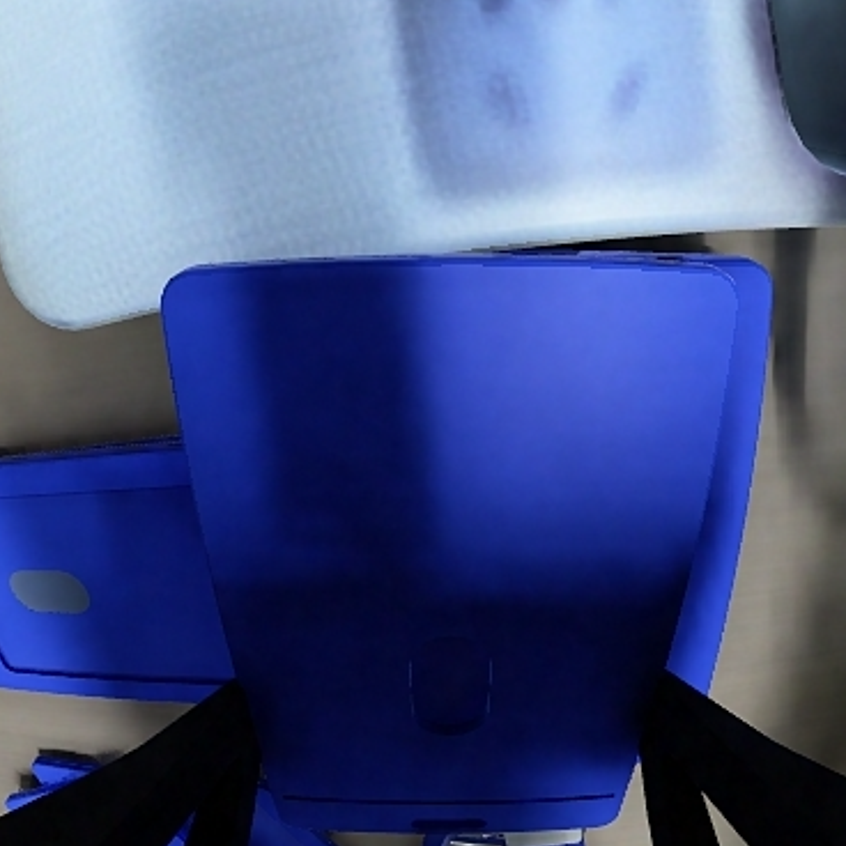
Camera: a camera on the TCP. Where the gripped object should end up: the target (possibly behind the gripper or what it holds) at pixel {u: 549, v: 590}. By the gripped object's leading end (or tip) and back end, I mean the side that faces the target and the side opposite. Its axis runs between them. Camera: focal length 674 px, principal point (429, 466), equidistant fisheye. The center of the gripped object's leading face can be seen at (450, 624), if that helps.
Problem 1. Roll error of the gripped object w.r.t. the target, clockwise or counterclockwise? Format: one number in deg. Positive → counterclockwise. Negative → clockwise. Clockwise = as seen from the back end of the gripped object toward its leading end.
-5.0
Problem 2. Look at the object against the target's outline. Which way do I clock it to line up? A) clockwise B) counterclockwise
B
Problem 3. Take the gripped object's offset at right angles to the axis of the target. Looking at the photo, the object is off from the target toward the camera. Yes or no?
Yes
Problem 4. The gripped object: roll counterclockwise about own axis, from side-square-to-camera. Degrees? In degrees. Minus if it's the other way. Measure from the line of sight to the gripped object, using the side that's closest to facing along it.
-1.1
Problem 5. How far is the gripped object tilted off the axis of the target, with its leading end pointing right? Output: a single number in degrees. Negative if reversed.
-0.9
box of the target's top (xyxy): [286, 258, 778, 783]
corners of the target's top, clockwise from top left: (286, 289), (778, 258), (693, 757), (392, 783)
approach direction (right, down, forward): [0.03, -0.48, 0.88]
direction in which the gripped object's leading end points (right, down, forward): [0.01, -0.47, 0.88]
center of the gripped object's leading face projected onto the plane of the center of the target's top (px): (450, 573)
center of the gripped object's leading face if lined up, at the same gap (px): (558, 641)
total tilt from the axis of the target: 1.2 deg
